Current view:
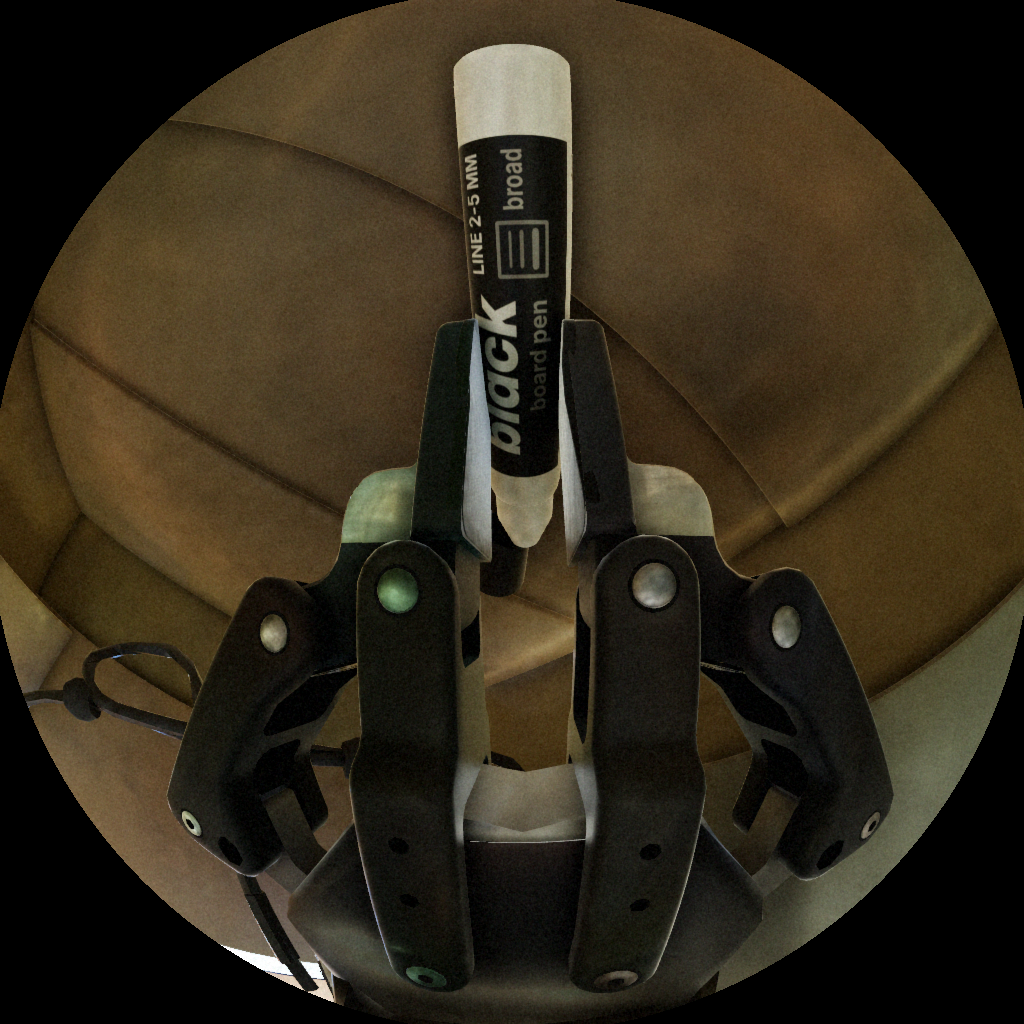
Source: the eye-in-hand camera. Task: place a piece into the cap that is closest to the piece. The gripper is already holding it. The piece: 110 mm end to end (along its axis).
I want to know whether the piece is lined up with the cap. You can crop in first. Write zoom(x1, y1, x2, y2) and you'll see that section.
zoom(380, 380, 640, 640)
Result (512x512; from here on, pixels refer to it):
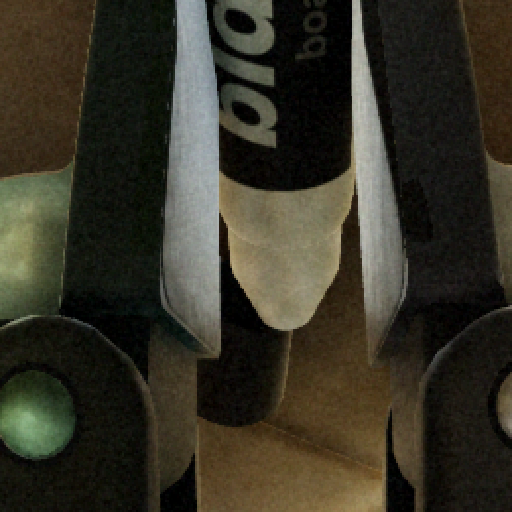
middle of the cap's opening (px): [247, 293]
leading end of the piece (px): [285, 308]
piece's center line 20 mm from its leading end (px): [284, 201]
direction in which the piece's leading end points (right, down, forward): [0.03, 0.71, 0.70]
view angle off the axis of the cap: 44°
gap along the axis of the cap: 0.4 cm
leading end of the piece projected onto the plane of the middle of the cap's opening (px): [281, 327]
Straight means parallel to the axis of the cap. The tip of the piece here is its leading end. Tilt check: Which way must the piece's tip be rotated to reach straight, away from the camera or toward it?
The tip must be rotated 3° toward the camera.
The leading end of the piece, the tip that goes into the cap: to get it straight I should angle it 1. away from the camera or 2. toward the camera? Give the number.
2
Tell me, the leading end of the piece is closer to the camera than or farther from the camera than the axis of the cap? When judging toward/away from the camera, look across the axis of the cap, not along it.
closer
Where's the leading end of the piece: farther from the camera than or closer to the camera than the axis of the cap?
closer
